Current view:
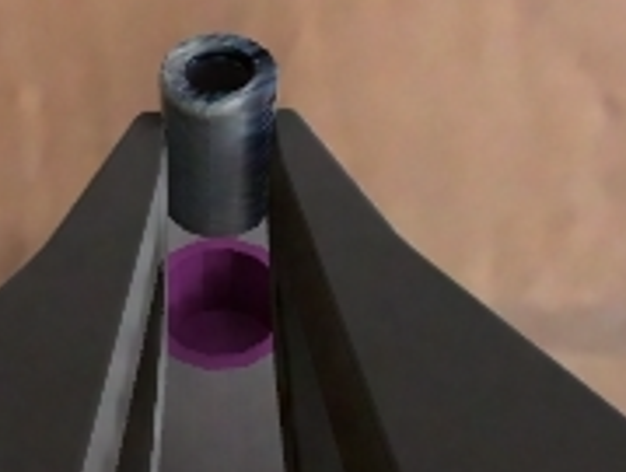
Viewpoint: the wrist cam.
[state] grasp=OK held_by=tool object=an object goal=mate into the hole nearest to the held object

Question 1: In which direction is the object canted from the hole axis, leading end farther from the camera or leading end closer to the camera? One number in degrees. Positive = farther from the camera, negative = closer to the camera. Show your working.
If it were straight, the object would be seen about 46° from end-on
It's seen about 43° from end-on
Its tail end leans 46 - 43 = 3° closer to the camera, so its leading end points farther from the camera
Final answer: 3
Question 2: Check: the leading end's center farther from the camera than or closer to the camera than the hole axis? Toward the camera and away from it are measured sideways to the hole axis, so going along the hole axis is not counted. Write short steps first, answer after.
Leading end at [218, 196], hole at [220, 299]
Gap along the axis ≈ 20.4 mm
Pushed straight in, it lands at [217, 325]
Its miss has a component of 26.0 px closer to the camera
Scale that way ≈ 6.84 px/mm
Offset = 26.0 / 6.84 = 3.8 mm
Final answer: Closer
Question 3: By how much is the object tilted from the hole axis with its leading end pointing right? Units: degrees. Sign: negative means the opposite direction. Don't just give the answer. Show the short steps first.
Leading end at [218, 196]
10 mm back along its center line: [218, 129]
If it were straight, that would be at [218, 125]
The difference has a component of 0.3 px right
At about 9.1 px/mm, that's 0.3 / 9.1 = 0.0 mm
Its tail end leans asin(0.0 / 10) = 0° that way
Final answer: 0
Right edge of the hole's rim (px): [285, 298]
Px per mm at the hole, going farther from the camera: 6.6
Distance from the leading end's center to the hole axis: 3.8 mm
